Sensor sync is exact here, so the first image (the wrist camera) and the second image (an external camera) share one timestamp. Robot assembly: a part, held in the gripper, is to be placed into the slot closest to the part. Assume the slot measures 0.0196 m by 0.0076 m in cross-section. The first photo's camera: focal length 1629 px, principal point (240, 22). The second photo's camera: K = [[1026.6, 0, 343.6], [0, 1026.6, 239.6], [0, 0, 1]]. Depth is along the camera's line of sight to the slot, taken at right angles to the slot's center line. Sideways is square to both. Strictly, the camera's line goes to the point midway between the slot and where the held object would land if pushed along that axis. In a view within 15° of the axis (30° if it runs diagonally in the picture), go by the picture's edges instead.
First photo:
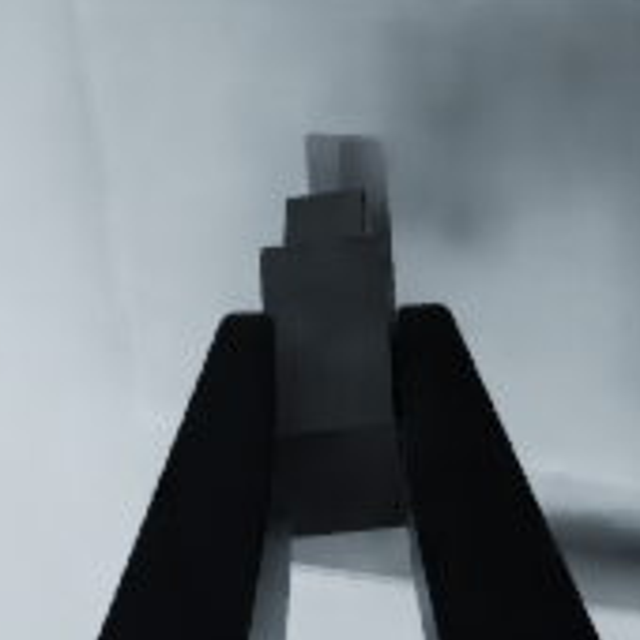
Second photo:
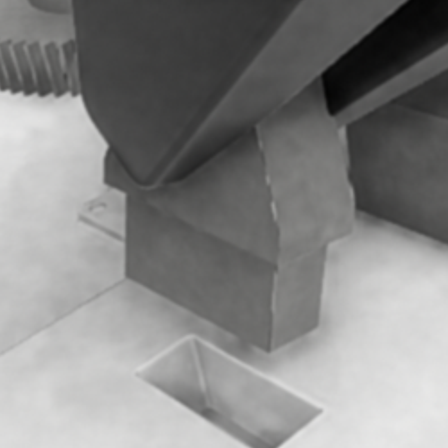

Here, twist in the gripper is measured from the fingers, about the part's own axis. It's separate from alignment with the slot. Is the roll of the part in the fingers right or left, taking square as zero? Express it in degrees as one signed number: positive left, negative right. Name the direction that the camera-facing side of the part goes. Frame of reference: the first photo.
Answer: 6
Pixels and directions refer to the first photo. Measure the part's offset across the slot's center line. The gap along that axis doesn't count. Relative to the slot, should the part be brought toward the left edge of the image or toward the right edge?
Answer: It should be brought toward the left edge.
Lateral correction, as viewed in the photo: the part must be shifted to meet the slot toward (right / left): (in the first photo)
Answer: Left
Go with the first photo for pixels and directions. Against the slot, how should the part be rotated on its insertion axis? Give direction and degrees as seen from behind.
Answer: Clockwise 5°
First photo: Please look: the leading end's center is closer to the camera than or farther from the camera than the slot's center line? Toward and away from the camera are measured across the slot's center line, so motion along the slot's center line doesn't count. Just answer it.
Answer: closer
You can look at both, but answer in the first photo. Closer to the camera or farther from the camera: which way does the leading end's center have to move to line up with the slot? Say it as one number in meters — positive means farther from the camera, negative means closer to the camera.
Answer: 0.0009
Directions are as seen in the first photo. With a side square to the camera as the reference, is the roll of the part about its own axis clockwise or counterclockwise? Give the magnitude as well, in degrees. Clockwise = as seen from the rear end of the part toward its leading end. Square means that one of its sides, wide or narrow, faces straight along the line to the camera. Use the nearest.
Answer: 9 degrees counterclockwise
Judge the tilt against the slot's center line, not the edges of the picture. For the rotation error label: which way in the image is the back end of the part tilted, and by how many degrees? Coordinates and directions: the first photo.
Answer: Right, 15°
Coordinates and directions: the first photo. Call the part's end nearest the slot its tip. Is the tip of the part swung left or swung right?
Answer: It's swung left.
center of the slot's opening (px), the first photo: (351, 229)
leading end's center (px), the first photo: (342, 282)
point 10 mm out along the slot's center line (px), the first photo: (323, 284)
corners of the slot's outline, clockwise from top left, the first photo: (303, 132), (384, 137), (397, 322), (320, 316)
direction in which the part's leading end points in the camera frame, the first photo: [0.05, -0.43, 0.90]
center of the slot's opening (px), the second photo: (225, 389)
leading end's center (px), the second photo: (218, 300)
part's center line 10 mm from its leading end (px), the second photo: (225, 201)
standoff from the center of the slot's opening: 0.0096 m
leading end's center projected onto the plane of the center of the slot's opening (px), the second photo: (236, 379)
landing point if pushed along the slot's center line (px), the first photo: (368, 228)
